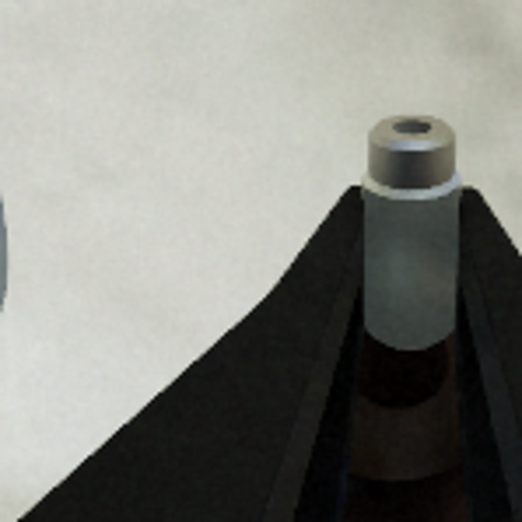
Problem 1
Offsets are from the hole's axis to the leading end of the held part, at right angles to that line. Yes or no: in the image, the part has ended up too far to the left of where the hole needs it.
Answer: No

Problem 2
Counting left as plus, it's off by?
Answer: -1.7 mm

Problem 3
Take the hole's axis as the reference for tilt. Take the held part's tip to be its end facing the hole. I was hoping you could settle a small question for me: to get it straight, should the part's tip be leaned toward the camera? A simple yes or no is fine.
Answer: No
